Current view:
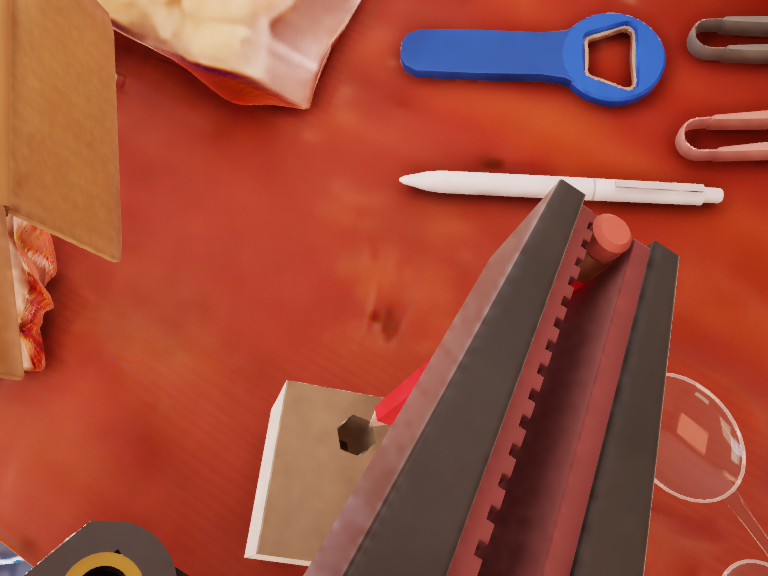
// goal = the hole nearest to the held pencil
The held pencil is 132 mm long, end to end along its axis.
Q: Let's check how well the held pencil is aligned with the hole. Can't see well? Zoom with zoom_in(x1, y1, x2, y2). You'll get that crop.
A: zoom_in(330, 390, 430, 490)
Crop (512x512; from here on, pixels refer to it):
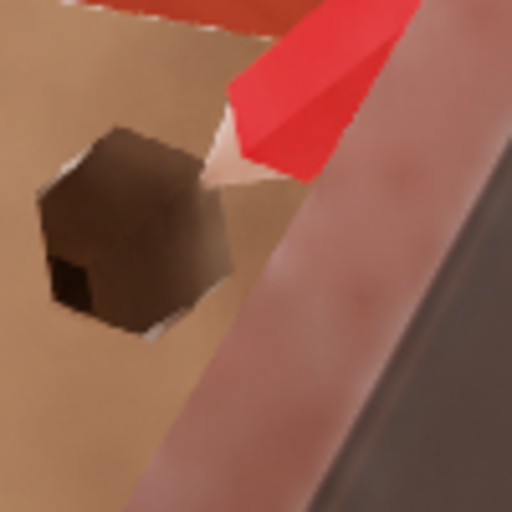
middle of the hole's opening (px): (135,232)
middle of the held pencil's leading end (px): (203,183)
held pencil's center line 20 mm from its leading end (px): (302,104)
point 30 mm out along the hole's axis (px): (255,133)
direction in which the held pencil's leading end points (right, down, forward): [-0.29, 0.39, 0.87]
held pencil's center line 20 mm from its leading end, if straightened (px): (287,115)
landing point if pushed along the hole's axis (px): (185,197)

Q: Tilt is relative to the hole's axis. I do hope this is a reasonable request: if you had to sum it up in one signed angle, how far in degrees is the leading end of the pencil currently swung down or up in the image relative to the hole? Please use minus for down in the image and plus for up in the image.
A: -2°

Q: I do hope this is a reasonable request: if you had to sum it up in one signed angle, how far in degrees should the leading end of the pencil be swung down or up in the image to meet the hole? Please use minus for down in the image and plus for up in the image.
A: +2°

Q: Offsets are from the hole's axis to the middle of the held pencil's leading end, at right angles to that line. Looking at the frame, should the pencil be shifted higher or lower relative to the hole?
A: Lower

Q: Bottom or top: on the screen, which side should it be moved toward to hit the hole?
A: bottom

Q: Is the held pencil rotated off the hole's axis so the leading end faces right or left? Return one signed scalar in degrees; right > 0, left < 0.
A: -3

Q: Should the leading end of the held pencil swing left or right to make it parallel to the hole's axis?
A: right

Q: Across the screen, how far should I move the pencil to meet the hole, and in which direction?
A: 3.2 mm to the left

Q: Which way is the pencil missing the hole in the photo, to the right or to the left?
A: It's missing it to the right.
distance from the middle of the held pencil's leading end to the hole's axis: 3.9 mm
